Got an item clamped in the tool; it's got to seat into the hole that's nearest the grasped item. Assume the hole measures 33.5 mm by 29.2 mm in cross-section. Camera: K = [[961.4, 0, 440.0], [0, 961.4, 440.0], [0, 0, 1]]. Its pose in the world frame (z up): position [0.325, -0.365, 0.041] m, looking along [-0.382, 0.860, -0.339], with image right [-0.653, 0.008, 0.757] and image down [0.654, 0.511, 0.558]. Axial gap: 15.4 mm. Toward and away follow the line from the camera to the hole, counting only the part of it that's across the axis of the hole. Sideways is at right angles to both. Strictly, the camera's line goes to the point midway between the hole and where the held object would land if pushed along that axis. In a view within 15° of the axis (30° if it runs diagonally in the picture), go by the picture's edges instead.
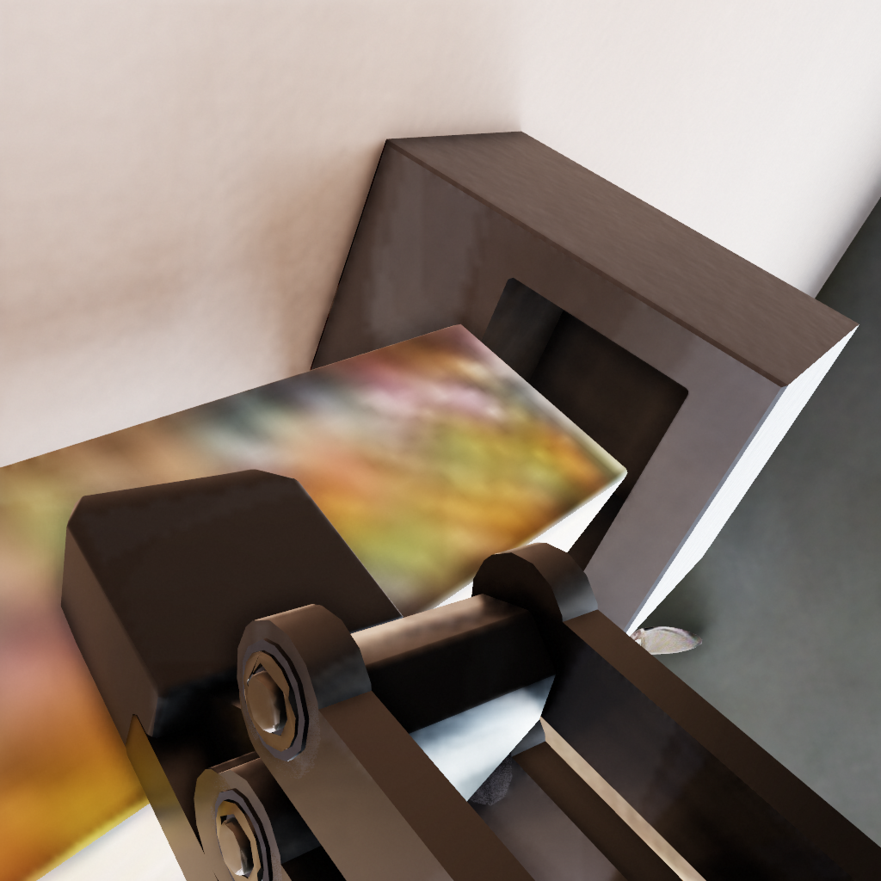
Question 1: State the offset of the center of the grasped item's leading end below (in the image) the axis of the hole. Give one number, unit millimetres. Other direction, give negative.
2.0
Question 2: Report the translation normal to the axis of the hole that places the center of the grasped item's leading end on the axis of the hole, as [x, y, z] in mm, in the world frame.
[-2.0, -3.2, -0.3]
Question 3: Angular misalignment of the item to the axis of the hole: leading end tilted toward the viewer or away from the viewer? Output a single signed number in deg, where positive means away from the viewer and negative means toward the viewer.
-1
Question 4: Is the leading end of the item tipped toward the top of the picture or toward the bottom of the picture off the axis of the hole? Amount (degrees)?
1° down
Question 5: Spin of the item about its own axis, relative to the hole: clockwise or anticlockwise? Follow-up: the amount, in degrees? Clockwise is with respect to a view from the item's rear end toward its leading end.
6° clockwise
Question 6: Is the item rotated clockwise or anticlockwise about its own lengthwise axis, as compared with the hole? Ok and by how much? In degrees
6° clockwise
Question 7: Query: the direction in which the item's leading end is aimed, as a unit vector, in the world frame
[-0.85, 0.53, 0.03]
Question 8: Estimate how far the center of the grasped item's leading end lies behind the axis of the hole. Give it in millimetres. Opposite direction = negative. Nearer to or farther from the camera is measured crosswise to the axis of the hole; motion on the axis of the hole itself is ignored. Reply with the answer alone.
3.2
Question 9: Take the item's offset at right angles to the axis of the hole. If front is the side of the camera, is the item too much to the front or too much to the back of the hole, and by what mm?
Too much to the back, 3.2 mm.
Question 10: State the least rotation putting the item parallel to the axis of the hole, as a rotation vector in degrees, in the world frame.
[-1, -2, -1]
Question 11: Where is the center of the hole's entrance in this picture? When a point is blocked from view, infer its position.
x=545, y=431
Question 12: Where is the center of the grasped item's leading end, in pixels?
x=480, y=486
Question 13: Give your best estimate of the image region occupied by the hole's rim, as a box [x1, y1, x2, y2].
[427, 275, 690, 578]
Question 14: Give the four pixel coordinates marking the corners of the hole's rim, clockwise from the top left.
x=509, y=275, x=690, y=390, x=579, y=578, x=427, y=463
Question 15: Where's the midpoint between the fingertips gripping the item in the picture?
x=120, y=673
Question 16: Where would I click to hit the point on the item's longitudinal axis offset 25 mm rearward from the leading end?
x=355, y=556
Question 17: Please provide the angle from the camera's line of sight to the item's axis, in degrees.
39
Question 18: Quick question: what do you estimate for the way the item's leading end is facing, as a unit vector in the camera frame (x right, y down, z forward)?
[0.58, -0.27, 0.77]
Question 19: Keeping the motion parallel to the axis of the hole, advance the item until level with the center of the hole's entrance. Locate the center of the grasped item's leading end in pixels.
x=536, y=452
